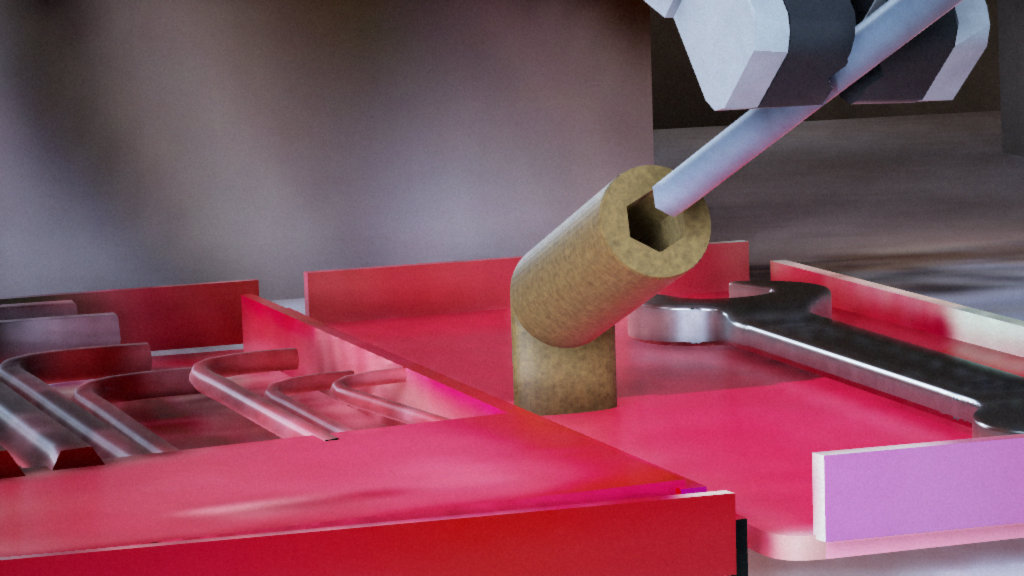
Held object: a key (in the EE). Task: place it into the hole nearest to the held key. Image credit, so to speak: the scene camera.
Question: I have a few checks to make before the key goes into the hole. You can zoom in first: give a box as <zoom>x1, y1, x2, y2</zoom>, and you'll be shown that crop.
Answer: <zoom>560, 110, 740, 290</zoom>
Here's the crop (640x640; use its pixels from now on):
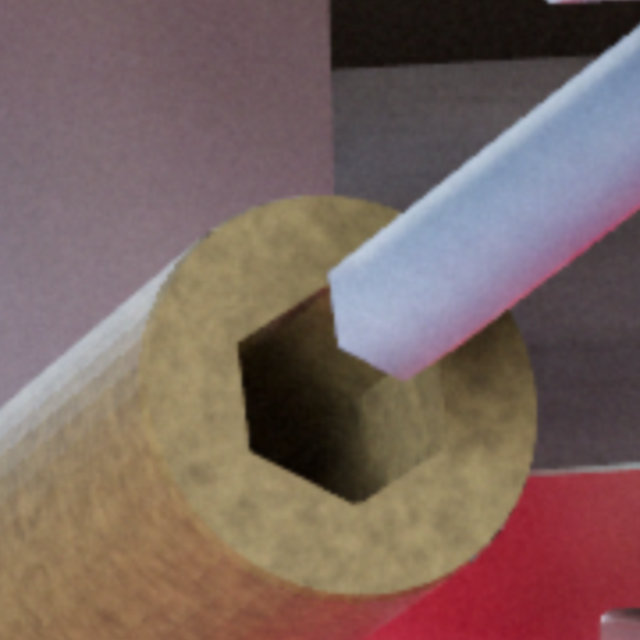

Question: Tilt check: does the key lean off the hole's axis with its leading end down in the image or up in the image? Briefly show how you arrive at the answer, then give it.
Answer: Leading end at (393, 309)
20 mm back along its center line: (599, 152)
If it were straight, that would be at (571, 167)
The difference has a component of 18.1 px up in the image
At about 24.55 px/mm, that's 18.1 / 24.55 = 0.7 mm
Its rear end leans asin(0.7 / 20) = 2° that way, so its leading end points down in the image
Final answer: Down

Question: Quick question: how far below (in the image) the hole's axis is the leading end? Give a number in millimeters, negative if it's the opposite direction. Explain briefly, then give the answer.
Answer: Leading end at (393, 309), hole at (343, 394)
Gap along the axis ≈ 6.1 mm
Pushed straight in, it lands at (342, 350)
Its miss has a component of 44.0 px up in the image
Scale that way ≈ 23.43 px/mm
Offset = 44.0 / 23.43 = 1.9 mm
Final answer: -1.9

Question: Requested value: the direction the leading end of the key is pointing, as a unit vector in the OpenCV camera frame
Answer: [-0.36, 0.28, 0.89]

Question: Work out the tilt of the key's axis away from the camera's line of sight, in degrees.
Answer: 30

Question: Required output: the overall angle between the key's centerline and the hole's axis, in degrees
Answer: 4
